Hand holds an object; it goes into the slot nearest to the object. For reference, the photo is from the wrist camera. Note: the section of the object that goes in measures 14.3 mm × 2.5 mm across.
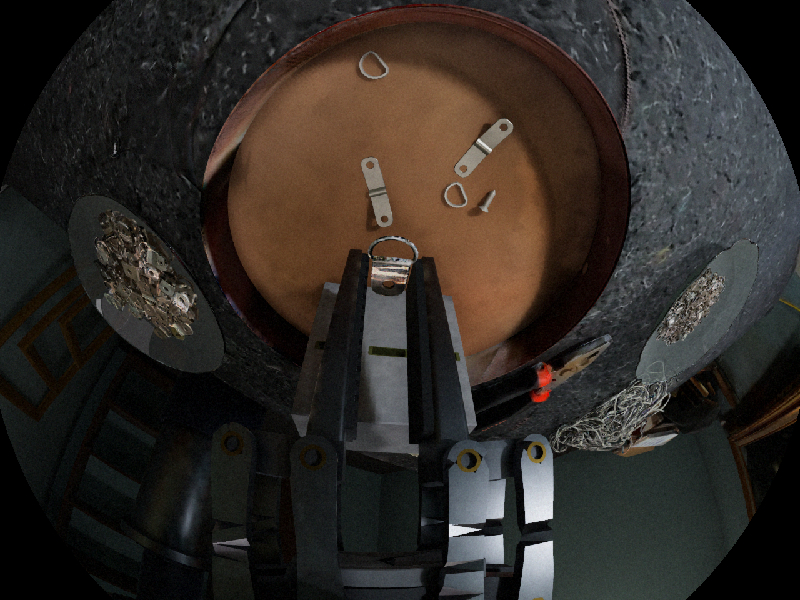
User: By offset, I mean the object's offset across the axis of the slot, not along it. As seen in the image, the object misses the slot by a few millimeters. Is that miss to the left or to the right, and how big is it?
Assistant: To the left, 5.2 mm
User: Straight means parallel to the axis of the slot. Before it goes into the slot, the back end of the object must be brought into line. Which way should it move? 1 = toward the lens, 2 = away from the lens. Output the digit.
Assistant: 2
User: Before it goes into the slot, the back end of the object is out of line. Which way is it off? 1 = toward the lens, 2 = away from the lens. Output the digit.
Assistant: 1
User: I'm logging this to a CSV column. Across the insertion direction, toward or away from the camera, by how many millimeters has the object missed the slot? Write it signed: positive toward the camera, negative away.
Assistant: -3.6
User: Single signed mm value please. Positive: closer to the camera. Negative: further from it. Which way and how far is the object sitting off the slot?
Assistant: -3.6
